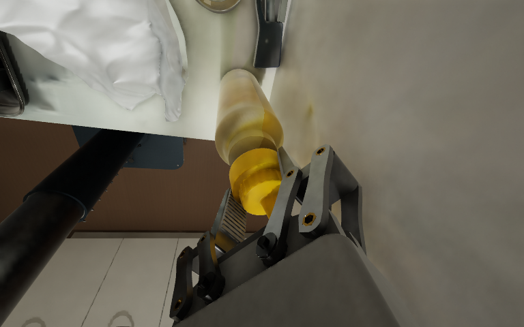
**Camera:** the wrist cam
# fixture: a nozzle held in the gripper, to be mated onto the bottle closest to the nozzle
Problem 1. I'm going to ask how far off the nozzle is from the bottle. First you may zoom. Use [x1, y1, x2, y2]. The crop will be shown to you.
[180, 120, 310, 250]
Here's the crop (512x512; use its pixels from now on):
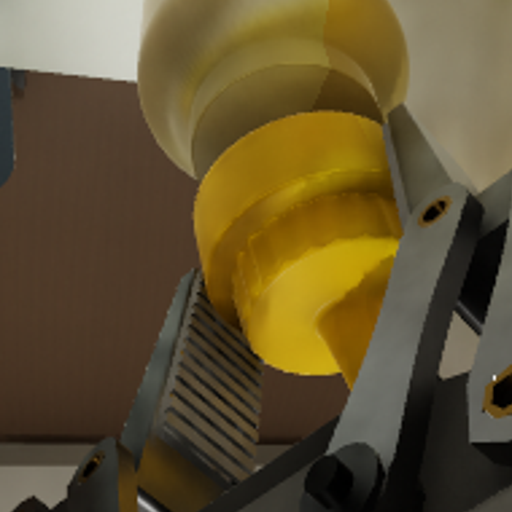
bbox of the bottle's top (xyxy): [191, 63, 388, 227]
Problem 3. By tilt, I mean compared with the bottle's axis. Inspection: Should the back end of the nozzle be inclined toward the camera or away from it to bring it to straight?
The back end should be inclined 5° toward the camera.
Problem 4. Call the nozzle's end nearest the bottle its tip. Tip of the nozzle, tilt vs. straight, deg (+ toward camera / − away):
5°
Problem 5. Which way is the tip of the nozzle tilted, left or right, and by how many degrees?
Left, 6 degrees
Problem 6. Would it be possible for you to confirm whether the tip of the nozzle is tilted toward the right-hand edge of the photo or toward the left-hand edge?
It is tilted toward the left-hand edge.
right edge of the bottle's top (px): (388, 131)
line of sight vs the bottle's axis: 34°
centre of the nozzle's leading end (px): (307, 204)
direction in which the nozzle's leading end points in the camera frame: [-0.25, -0.62, 0.74]
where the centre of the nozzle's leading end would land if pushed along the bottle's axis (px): (298, 162)
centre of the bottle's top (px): (290, 151)
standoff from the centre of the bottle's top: 18 mm
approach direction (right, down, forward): [-0.14, -0.57, 0.81]
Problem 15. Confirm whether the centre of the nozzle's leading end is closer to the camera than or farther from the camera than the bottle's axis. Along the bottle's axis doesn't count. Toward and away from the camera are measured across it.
farther
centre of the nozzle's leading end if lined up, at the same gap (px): (299, 192)
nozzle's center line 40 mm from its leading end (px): (355, 334)
